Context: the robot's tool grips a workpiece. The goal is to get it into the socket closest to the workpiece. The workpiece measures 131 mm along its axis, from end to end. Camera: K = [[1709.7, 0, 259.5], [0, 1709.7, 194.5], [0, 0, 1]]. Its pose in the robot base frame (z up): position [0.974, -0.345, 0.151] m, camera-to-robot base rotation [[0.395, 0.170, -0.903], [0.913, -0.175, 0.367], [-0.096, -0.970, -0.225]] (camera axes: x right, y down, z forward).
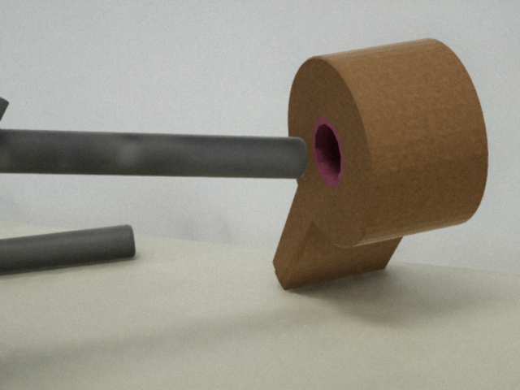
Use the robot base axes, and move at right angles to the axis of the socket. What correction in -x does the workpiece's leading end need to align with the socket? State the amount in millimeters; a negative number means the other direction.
0

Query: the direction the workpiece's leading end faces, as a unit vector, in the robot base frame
[0.08, 0.98, -0.18]

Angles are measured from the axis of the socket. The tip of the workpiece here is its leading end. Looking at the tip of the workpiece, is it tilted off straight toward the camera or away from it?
Toward

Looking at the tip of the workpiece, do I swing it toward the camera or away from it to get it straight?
Away

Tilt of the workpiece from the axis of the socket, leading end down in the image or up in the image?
Down

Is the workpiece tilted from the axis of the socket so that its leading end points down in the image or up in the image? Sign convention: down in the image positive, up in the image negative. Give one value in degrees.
11

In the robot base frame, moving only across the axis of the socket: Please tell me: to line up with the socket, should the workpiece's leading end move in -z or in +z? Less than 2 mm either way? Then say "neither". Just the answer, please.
neither

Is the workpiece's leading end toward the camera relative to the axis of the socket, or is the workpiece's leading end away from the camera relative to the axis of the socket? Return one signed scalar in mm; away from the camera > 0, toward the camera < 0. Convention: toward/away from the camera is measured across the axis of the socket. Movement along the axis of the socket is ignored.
0

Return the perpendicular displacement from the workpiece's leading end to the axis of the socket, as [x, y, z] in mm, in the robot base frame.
[-0.1, 0.0, 0.2]
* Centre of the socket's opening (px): [327, 152]
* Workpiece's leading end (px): [302, 158]
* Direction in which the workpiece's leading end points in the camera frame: [0.94, 0.01, 0.33]
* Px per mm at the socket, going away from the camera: 1.5
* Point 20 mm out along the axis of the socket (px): [258, 165]
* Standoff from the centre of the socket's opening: 7 mm
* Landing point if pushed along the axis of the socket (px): [328, 153]
